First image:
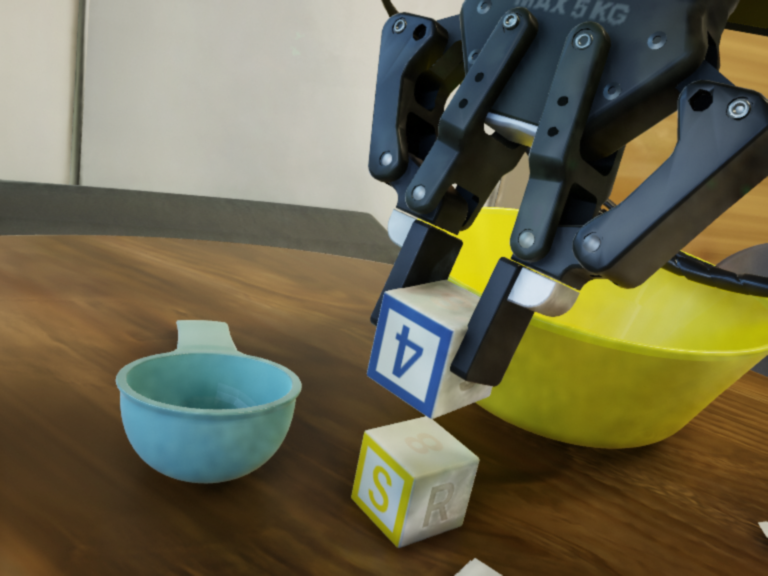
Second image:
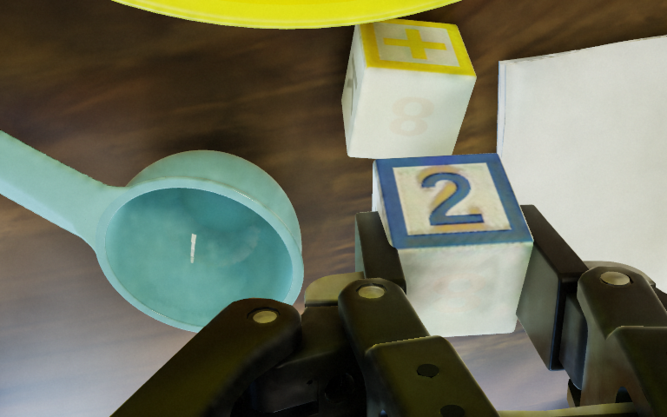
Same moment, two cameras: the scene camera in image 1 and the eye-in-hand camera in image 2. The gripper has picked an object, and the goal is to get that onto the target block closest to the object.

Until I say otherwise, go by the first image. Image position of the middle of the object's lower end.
x=428, y=386
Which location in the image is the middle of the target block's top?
x=422, y=443
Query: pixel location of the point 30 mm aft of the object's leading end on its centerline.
x=447, y=303
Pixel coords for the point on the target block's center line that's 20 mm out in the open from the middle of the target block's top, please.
x=433, y=393
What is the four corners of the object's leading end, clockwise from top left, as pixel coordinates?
x=363, y=376, x=425, y=357, x=491, y=397, x=431, y=421
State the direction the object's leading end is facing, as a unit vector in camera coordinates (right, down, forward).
[-0.18, 0.91, 0.36]
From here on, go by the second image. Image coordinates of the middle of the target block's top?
x=410, y=119
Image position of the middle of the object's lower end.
x=431, y=201
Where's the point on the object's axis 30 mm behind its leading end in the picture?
x=455, y=293
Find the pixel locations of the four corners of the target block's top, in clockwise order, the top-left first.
x=364, y=66, x=478, y=76, x=450, y=165, x=346, y=158
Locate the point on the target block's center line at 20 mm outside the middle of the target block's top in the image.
x=421, y=166
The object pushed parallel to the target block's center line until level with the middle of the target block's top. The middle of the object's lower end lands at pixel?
x=416, y=138
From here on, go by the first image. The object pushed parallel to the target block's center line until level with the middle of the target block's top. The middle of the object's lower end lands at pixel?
x=413, y=452
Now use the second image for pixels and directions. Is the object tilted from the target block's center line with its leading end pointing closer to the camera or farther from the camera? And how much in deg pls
0°
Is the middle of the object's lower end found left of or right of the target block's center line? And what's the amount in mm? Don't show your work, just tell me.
Right, 0.5 mm
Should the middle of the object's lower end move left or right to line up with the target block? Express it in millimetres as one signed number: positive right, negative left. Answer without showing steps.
-0.5
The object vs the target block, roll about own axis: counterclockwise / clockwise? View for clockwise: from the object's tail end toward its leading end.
Counterclockwise
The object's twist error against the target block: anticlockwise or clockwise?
The twist error is anticlockwise.
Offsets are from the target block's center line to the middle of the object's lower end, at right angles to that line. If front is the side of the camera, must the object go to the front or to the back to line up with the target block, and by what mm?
To the front, 7.0 mm.
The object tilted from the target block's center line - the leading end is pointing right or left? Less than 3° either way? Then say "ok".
ok
